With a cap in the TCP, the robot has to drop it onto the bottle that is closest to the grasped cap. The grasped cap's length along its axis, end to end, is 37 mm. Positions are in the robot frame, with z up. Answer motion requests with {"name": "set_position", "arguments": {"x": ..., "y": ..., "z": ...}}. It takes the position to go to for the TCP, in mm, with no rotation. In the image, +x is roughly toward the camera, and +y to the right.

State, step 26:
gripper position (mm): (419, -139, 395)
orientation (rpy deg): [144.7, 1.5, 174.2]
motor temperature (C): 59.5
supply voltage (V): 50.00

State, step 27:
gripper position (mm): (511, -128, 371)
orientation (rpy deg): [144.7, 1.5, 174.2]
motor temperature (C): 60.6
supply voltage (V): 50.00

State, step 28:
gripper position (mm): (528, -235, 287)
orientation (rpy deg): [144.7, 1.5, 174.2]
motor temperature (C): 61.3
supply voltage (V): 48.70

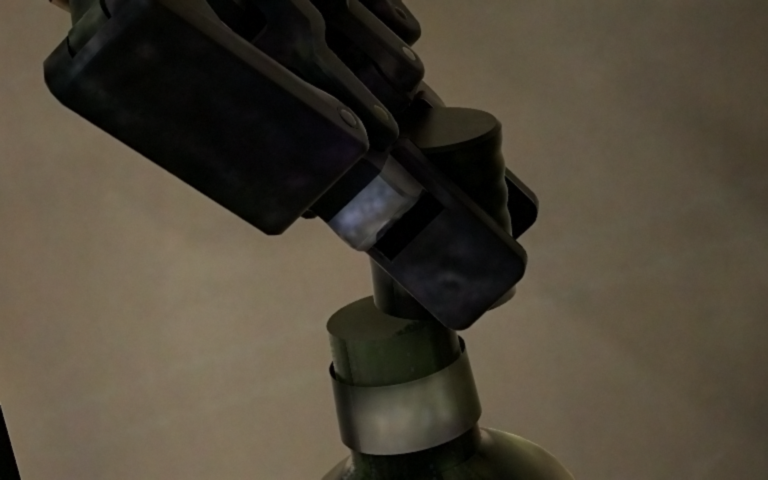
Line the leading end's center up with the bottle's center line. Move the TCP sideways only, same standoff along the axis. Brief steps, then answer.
Now at (528, -235, 287)
Move by (-6, -14, 0)
x: 528 - 6 = 522
y: -235 - 14 = -249
z: 287 + 0 = 287
Final answer: {"name": "set_position", "arguments": {"x": 522, "y": -249, "z": 287}}
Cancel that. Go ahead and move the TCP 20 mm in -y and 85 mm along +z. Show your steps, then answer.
Now at (528, -235, 287)
Move by (0, -20, 85)
x: 528 + 0 = 528
y: -235 - 20 = -255
z: 287 + 85 = 372
Final answer: {"name": "set_position", "arguments": {"x": 528, "y": -255, "z": 372}}
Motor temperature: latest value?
61.3 C
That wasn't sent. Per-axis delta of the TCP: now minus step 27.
(17, -107, -84)
